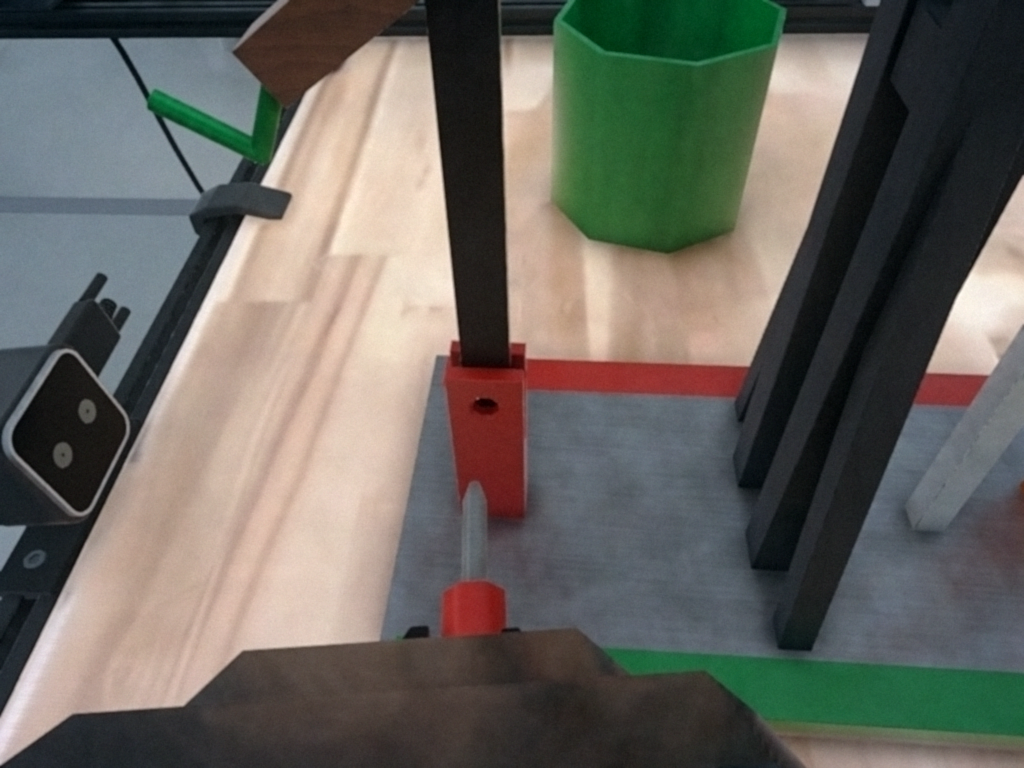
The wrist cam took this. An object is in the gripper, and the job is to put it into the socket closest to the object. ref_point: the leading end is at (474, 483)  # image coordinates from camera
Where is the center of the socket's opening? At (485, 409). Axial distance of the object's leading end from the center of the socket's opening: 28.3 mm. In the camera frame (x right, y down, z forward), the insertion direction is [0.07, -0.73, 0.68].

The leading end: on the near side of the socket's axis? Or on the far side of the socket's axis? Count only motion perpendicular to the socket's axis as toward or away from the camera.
near side

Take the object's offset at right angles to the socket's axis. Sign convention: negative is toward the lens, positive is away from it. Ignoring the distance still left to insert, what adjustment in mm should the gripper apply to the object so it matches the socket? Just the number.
3.2

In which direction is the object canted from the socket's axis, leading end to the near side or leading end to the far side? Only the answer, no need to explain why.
far side

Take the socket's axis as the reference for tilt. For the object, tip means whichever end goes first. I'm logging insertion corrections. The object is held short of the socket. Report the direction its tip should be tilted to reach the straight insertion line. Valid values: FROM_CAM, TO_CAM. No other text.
TO_CAM

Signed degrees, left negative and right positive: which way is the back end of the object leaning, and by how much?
+5.7°

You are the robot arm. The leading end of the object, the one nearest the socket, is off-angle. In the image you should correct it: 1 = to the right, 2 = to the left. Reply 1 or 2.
1

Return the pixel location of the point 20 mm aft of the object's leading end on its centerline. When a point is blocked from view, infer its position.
(474, 548)

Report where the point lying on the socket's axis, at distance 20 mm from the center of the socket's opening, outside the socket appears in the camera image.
(478, 464)

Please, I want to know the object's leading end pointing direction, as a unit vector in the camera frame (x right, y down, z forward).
[-0.04, -0.69, 0.72]

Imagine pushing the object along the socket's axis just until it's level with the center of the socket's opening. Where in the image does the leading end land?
(485, 401)

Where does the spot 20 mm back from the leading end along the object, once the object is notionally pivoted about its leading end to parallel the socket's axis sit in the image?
(466, 551)

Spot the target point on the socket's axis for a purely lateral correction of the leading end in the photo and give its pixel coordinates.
(475, 490)
